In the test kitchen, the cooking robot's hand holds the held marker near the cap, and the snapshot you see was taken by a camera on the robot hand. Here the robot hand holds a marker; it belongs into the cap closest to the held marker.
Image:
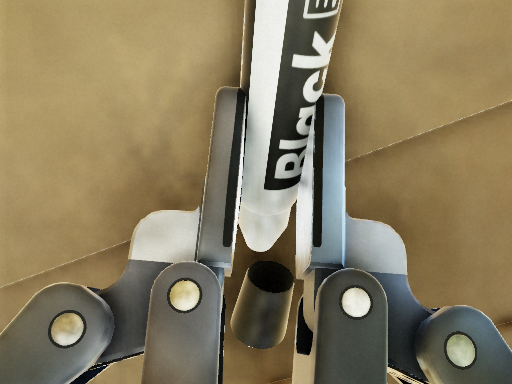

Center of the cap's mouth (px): (270, 276)
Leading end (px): (259, 241)
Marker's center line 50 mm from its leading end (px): (280, 90)
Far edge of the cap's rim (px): (273, 262)
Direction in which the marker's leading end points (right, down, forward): [-0.09, 0.73, 0.68]
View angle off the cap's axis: 50 degrees
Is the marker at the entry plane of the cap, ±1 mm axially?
No
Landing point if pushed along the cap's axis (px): (252, 273)
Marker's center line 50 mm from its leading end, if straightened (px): (296, 74)
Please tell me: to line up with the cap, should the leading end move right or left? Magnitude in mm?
Right, 6 mm
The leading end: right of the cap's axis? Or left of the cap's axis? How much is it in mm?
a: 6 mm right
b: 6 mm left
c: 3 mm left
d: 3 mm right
b
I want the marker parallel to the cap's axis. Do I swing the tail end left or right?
Right
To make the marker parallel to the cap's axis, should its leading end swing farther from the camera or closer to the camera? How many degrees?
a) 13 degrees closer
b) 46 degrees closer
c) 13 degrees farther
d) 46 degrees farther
a
